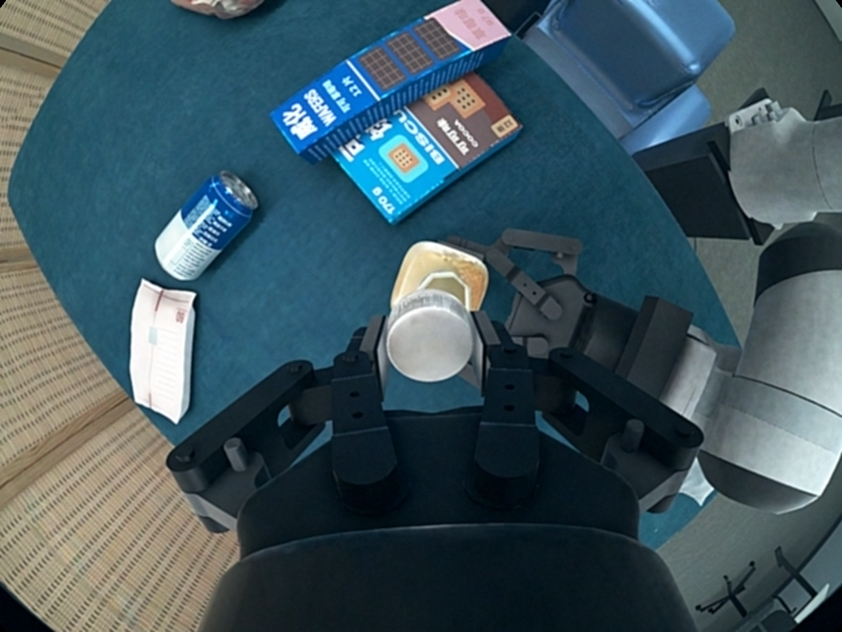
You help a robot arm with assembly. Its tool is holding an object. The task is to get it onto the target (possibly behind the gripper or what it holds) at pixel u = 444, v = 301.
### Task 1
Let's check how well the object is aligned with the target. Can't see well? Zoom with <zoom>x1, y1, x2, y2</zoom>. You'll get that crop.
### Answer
<zoom>370, 250, 530, 410</zoom>
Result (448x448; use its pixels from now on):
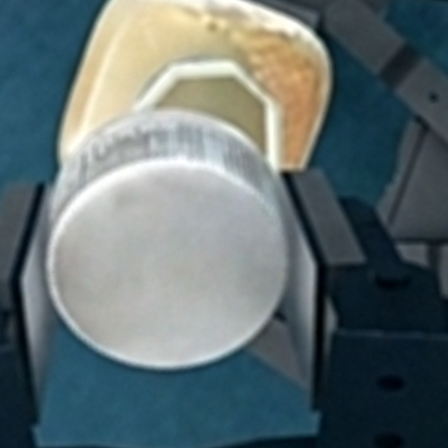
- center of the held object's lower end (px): (165, 215)
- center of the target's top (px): (208, 143)
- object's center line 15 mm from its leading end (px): (167, 263)
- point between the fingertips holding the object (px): (167, 247)
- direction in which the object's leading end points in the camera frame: [0.00, -0.43, 0.90]

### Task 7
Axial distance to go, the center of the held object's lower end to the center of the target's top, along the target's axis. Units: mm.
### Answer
Hard to tell when looking along the axis: roughly 35 to 56 mm. A side view would settle it.
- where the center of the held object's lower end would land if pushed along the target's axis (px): (160, 170)
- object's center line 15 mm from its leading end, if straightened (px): (168, 239)

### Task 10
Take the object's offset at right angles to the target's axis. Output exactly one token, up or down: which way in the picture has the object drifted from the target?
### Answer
down

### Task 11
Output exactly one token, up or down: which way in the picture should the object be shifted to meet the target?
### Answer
up

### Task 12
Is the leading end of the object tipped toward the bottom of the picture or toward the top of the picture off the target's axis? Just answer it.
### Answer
up
